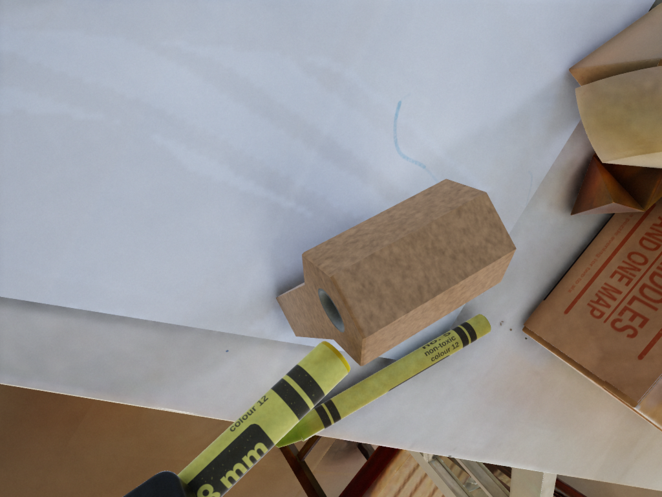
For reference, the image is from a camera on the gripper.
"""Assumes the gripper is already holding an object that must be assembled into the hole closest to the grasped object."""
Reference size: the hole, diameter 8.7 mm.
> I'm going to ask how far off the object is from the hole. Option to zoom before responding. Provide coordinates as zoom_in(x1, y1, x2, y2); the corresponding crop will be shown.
zoom_in(160, 237, 420, 497)
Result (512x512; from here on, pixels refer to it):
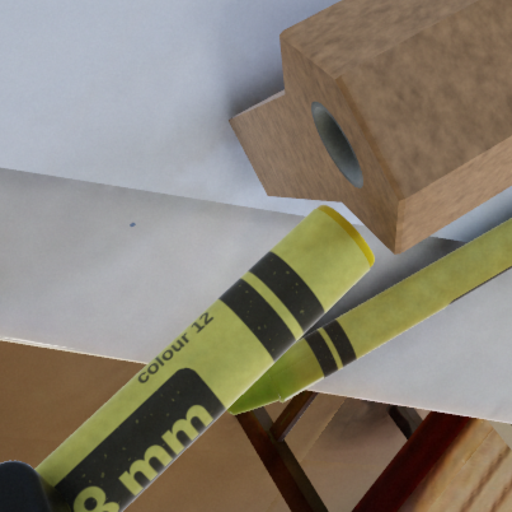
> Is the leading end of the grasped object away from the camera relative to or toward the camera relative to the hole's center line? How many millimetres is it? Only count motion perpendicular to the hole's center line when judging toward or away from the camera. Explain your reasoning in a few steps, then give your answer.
Leading end at (348, 232), hole at (336, 144)
Gap along the axis ≈ 3.6 mm
Pushed straight in, it lands at (378, 214)
Its miss has a component of 2.1 px toward the camera
Scale that way ≈ 2.41 px/mm
Offset = 2.1 / 2.41 = 0.9 mm
=> Toward, 0.9 mm
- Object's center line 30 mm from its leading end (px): (111, 459)
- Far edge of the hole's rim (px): (328, 151)
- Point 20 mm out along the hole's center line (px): (161, 243)
